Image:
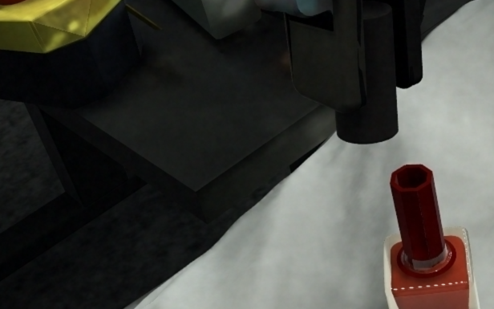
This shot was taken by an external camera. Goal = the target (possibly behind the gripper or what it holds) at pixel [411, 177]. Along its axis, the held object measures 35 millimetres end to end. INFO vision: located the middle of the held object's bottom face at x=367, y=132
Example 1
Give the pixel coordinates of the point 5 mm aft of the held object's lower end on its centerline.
x=366, y=115
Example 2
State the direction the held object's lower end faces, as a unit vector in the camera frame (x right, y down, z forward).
[0.10, 0.91, 0.40]
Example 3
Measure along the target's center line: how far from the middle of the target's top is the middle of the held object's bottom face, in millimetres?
22.3 mm
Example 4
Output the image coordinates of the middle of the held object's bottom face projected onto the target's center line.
x=399, y=116
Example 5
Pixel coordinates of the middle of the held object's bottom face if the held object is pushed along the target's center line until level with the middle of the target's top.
x=380, y=193
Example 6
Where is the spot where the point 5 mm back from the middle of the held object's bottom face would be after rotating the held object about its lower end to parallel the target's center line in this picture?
x=364, y=117
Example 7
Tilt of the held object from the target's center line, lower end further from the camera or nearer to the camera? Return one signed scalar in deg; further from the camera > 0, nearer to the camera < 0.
-13
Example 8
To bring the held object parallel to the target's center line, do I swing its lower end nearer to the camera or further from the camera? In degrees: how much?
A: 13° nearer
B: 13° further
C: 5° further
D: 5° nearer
B
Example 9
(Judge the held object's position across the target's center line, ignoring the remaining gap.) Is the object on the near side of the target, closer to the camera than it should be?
Yes
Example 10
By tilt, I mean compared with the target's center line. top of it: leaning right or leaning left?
right
